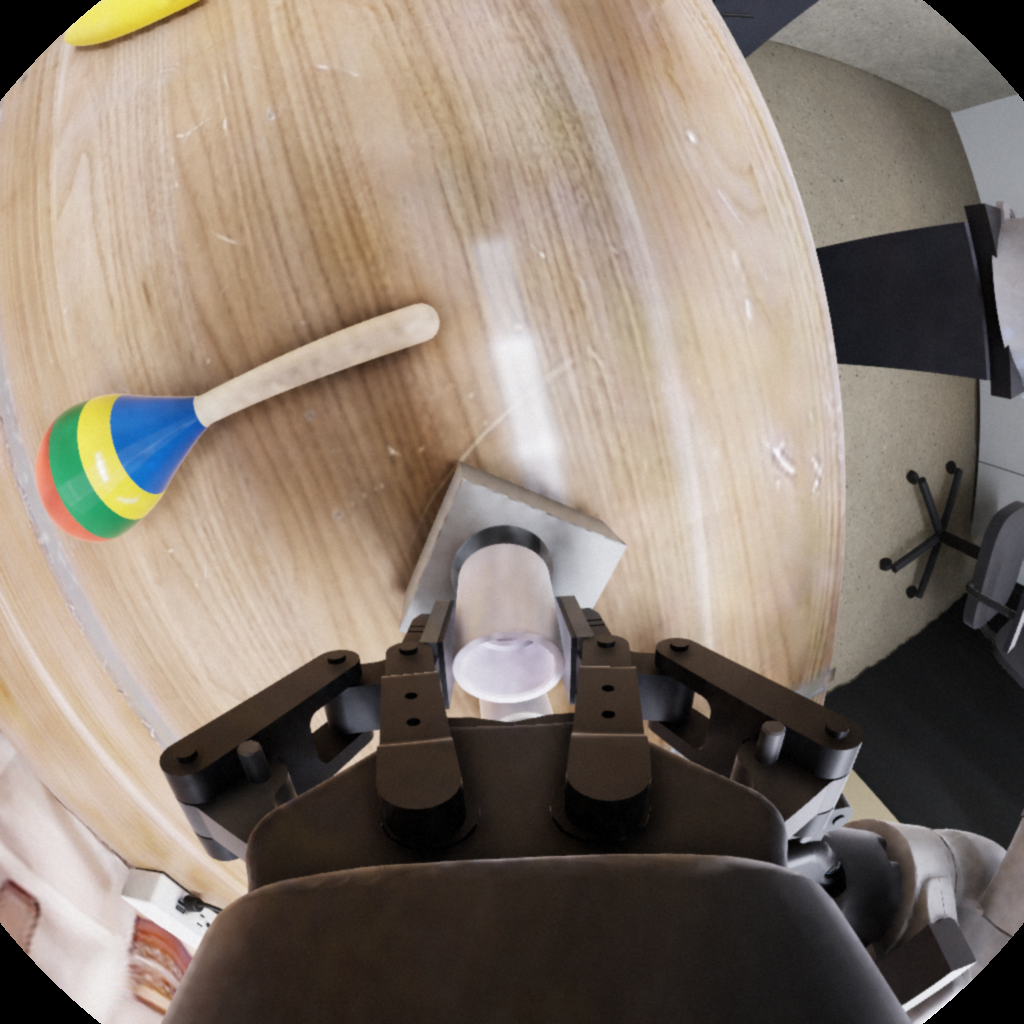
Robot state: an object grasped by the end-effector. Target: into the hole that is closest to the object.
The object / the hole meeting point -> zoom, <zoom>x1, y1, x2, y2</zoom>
<zoom>370, 490, 580, 700</zoom>
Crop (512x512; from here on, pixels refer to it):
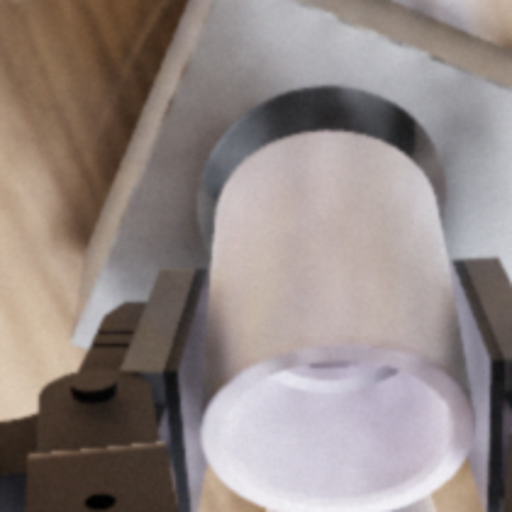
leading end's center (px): (326, 220)
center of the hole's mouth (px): (323, 205)
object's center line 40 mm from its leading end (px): (337, 418)
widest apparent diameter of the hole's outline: 251 px
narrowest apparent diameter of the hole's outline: 224 px
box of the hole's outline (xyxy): [198, 86, 446, 312]
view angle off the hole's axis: 26.0°
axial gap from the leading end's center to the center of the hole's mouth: 5.5 mm
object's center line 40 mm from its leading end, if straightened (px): (367, 363)
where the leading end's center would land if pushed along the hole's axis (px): (322, 205)

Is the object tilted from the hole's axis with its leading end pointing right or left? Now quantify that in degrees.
right, 7.8°

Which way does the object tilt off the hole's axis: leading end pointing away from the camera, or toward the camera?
toward
